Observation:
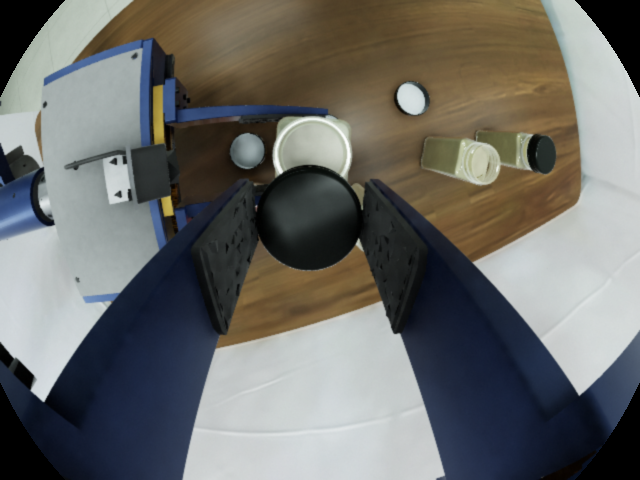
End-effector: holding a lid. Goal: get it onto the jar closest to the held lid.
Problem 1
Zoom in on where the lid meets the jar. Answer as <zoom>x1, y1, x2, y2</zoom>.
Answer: <zoom>170, 40, 480, 350</zoom>
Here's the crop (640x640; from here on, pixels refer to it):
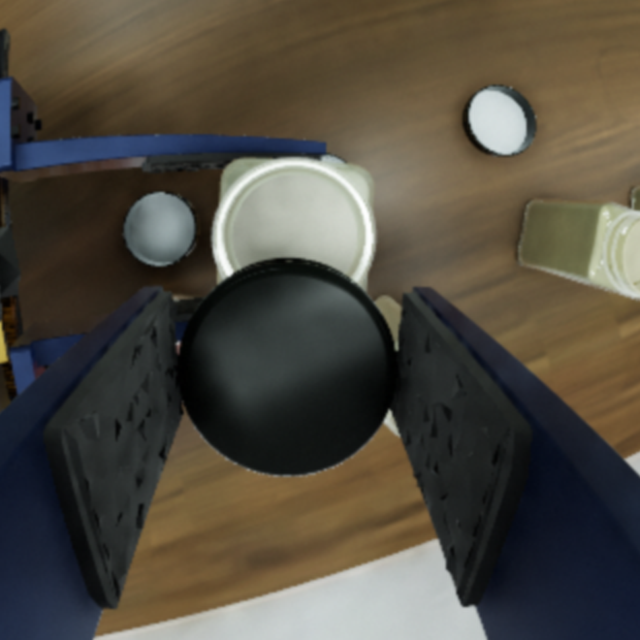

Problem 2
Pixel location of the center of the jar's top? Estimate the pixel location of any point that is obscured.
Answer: (294, 238)

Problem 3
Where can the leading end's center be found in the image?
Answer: (287, 361)

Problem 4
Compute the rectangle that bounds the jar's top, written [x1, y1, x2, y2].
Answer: [214, 159, 374, 316]

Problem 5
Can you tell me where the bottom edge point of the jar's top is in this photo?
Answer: (294, 317)

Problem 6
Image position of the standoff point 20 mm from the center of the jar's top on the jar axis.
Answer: (293, 243)

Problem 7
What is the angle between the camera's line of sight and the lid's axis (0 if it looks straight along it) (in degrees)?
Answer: 12

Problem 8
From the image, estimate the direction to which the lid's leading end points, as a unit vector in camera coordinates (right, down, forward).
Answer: [-0.03, -0.30, 0.95]

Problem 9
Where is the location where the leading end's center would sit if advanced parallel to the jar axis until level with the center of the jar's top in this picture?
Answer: (289, 341)

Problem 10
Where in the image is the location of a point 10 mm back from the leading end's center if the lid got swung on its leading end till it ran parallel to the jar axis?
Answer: (286, 377)

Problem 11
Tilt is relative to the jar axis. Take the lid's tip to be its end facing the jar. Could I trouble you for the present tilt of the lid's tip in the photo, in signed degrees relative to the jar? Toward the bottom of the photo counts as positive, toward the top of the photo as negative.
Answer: +5°

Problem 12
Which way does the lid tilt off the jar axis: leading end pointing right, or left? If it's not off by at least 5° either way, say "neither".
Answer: neither

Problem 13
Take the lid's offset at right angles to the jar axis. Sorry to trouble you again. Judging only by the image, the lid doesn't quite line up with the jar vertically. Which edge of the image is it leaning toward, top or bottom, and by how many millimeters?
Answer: Bottom, 23.7 mm

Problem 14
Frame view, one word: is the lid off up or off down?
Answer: down
